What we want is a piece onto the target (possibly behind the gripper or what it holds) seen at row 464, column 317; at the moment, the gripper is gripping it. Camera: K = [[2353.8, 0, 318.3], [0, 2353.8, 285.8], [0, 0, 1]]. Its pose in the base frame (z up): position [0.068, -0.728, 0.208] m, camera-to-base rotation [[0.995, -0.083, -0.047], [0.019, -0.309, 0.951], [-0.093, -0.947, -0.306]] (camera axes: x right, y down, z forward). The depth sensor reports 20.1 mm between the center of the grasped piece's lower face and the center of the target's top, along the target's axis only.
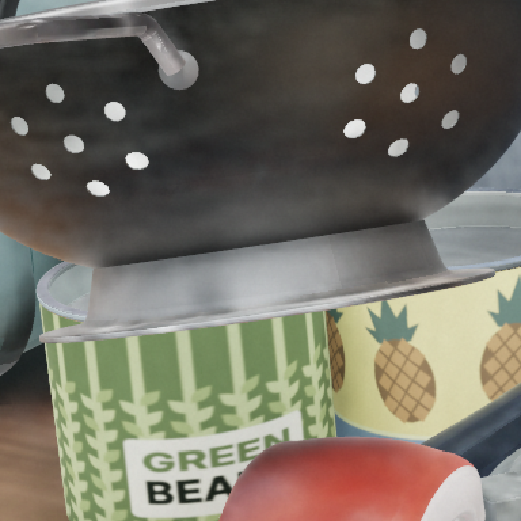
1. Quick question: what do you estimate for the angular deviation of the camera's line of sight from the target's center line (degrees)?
68°

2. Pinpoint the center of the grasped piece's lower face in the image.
[268, 310]

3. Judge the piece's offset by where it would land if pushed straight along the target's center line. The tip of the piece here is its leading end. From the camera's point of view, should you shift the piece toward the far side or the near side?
The near side

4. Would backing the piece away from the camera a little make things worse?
Yes

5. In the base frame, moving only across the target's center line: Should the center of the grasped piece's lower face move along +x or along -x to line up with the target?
+x

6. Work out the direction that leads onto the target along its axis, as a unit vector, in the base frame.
[0.00, 0.00, -1.00]

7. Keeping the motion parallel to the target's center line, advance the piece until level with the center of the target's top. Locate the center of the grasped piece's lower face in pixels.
[283, 451]

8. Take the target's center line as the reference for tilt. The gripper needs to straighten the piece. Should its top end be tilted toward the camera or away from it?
toward

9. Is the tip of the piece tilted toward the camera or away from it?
toward

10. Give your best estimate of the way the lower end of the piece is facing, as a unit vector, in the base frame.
[0.06, -0.28, -0.96]

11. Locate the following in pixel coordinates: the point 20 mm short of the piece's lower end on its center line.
[245, 159]

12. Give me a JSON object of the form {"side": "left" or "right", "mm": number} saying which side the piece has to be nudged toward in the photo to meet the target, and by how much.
{"side": "right", "mm": 4}

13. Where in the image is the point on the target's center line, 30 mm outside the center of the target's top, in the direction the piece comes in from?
[295, 247]

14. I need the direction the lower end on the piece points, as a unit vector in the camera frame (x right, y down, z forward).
[0.15, 0.99, 0.03]

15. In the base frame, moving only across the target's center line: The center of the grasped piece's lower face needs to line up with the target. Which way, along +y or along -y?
-y

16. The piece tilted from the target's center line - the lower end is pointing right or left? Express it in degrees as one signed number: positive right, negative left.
3

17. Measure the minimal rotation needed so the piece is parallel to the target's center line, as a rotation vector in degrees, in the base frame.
[16, 4, 0]
